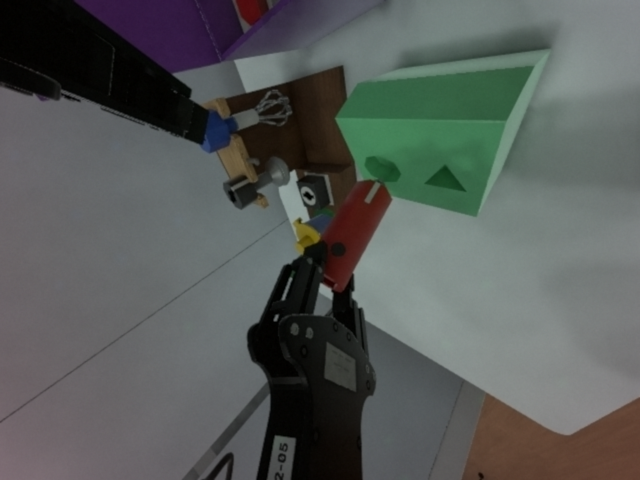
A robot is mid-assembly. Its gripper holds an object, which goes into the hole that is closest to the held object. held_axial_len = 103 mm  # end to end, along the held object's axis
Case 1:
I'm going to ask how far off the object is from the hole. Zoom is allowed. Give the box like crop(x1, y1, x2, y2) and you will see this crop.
crop(290, 100, 490, 300)
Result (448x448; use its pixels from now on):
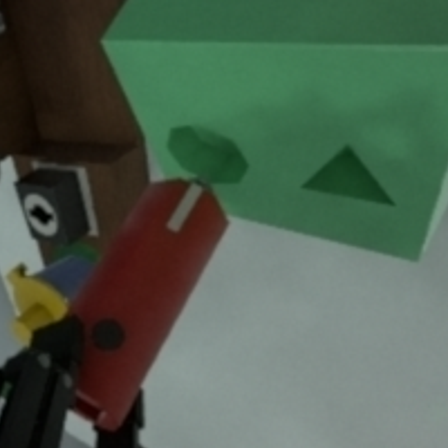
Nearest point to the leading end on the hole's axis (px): [187, 187]
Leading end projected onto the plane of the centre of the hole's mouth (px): [218, 154]
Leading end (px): [200, 186]
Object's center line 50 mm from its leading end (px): [144, 279]
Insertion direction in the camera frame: [0.51, -0.85, 0.12]
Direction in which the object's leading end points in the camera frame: [0.51, -0.78, 0.35]
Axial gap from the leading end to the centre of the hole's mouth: 16.0 mm
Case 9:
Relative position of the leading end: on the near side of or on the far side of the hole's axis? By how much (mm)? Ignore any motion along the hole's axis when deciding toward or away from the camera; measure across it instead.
Near side, 5.6 mm
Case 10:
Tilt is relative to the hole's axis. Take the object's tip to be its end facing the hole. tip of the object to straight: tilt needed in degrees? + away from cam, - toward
-13.6°
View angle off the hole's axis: 59.2 degrees
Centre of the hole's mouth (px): [205, 156]
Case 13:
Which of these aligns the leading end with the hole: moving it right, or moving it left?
Left
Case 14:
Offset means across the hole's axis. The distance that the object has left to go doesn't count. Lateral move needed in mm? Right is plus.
-4.4 mm
